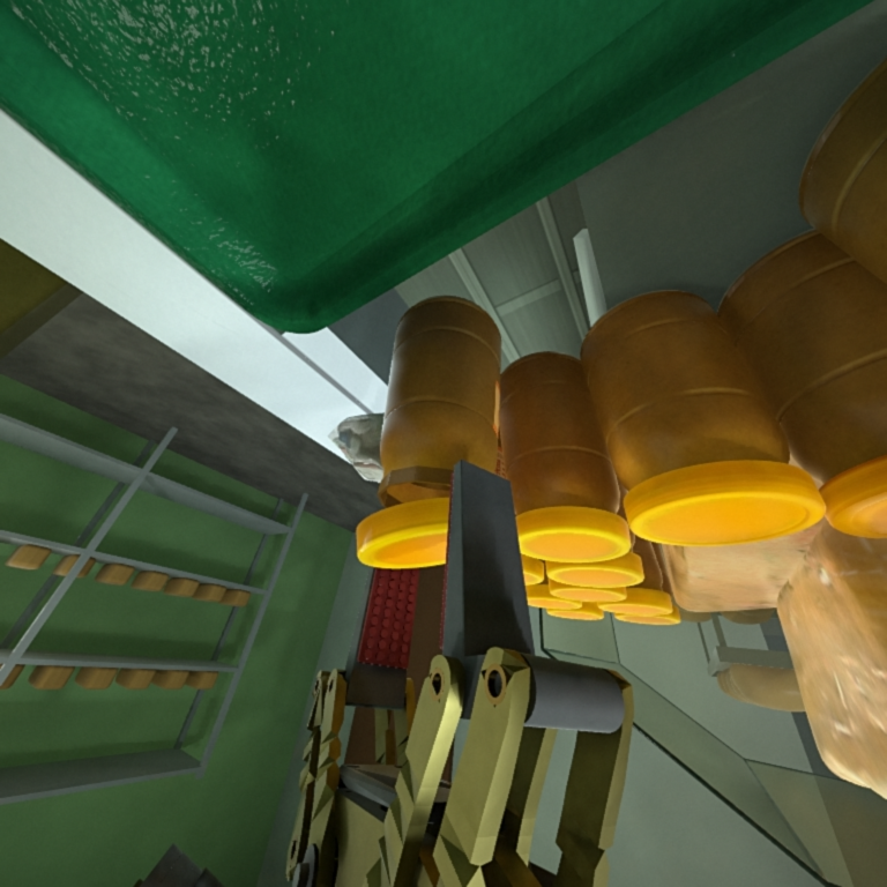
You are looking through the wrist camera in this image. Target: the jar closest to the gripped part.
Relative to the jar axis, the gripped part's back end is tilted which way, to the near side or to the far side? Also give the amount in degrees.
0°

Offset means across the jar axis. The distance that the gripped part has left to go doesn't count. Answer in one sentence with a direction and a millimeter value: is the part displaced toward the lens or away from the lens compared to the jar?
It is displaced 10.0 mm toward the lens.

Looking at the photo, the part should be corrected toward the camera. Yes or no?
No

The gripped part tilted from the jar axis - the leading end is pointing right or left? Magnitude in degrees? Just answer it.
15° left

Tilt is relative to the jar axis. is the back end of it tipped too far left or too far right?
right

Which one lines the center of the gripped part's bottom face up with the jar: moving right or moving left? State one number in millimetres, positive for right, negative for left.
0.6

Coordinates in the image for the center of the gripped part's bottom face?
(428, 525)

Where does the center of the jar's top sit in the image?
(432, 506)

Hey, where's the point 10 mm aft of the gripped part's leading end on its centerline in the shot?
(431, 549)

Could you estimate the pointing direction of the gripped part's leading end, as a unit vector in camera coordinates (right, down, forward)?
[-0.14, -0.84, 0.52]

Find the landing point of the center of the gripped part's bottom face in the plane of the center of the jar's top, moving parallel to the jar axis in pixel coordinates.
(432, 497)

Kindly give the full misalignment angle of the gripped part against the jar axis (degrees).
15
